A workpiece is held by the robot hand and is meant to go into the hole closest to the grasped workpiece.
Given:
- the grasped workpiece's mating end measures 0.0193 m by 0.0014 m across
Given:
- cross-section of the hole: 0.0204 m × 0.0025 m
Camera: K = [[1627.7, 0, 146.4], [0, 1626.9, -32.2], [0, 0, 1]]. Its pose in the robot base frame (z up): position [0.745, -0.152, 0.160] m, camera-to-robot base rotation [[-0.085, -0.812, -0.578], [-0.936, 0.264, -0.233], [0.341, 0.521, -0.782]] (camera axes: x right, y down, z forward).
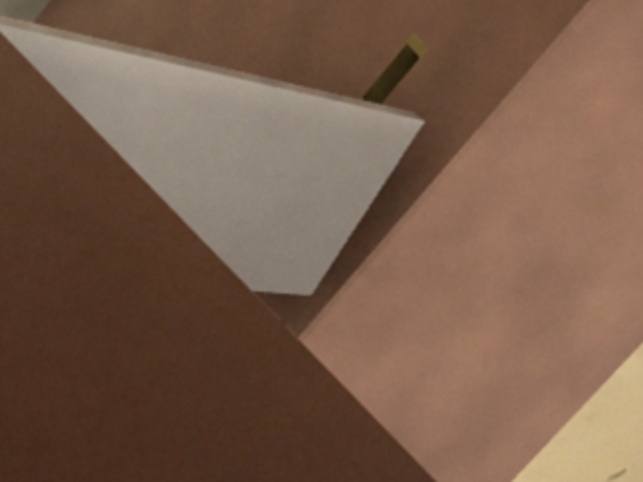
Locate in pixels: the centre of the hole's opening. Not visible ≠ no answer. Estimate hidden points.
[345, 131]

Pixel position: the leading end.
[364, 205]

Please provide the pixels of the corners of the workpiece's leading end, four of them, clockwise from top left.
[416, 113], [427, 123], [312, 295], [302, 284]

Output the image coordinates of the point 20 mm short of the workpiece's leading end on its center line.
[218, 178]

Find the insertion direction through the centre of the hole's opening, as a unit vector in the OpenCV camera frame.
[0.74, 0.37, 0.57]

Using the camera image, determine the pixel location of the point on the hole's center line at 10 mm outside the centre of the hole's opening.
[272, 97]

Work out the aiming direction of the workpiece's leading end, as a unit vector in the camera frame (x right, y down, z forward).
[0.65, 0.21, 0.73]

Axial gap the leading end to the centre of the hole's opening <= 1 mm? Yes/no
No

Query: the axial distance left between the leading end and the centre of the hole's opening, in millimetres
7.0

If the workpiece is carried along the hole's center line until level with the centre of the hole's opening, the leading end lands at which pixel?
[417, 228]

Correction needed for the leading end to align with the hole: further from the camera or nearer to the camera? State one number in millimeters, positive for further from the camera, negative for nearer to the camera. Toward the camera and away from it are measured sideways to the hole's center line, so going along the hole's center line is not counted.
+13.2

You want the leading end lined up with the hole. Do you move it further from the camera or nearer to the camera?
Further

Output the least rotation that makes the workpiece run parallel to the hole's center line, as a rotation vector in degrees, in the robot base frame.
[-10, 10, -2]

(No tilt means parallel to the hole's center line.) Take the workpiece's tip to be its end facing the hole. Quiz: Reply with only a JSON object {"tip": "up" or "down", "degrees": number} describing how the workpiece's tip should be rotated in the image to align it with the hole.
{"tip": "down", "degrees": 7}

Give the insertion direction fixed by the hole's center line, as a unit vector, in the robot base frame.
[-0.69, -0.73, 0.00]

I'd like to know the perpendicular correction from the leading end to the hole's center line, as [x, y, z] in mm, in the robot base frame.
[0.0, 0.0, -14.2]

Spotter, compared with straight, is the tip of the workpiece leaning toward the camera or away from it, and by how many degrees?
Away from the camera, 12°

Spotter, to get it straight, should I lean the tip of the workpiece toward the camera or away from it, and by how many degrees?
Toward the camera, 12°

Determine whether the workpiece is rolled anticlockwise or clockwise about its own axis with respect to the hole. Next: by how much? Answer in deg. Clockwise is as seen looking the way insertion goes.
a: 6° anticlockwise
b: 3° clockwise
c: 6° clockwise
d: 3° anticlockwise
a

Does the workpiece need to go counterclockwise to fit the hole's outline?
No
